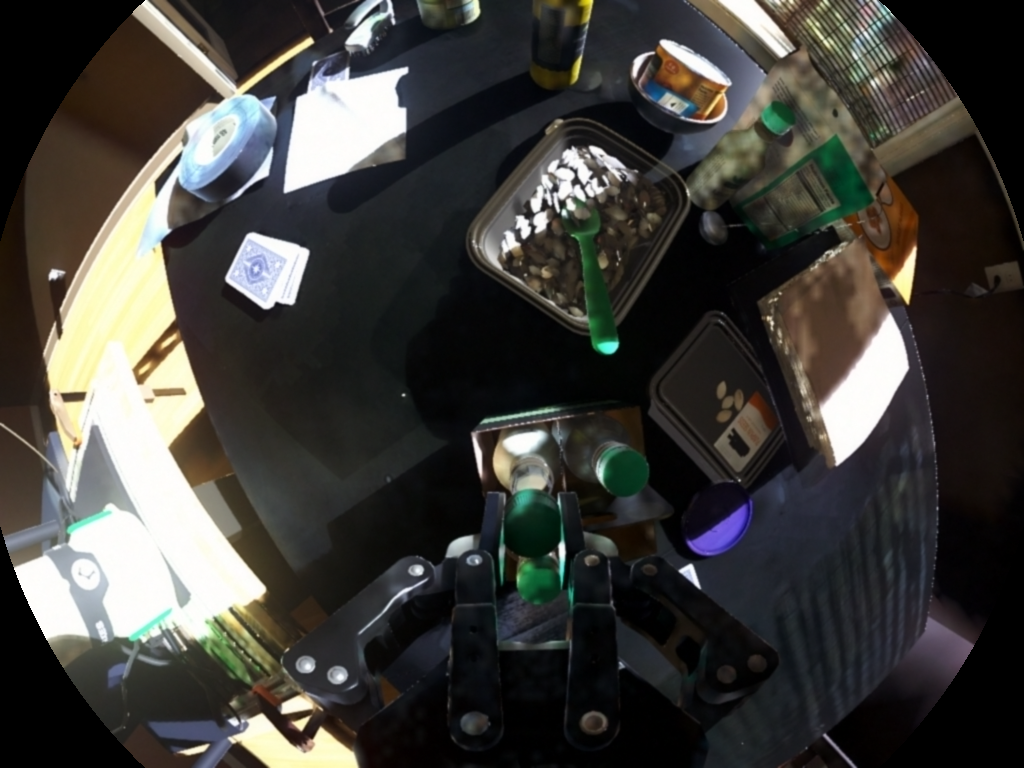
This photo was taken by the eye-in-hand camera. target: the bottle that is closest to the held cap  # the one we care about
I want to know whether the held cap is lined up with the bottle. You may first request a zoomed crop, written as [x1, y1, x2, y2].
[460, 450, 580, 570]
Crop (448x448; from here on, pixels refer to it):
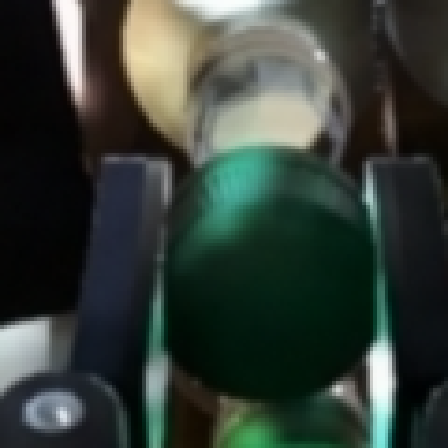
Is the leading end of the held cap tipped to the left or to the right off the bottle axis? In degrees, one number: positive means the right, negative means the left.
2
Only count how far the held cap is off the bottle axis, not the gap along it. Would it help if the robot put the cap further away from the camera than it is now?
No
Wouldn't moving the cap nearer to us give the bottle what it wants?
Yes
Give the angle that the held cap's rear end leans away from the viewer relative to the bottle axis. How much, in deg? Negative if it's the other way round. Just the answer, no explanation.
2
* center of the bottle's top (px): (270, 153)
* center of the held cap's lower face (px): (267, 241)
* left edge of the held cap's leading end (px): (160, 252)
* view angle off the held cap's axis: 24°
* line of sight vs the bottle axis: 18°
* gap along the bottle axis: 28.8 mm
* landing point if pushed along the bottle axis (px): (258, 165)
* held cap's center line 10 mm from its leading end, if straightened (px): (270, 274)
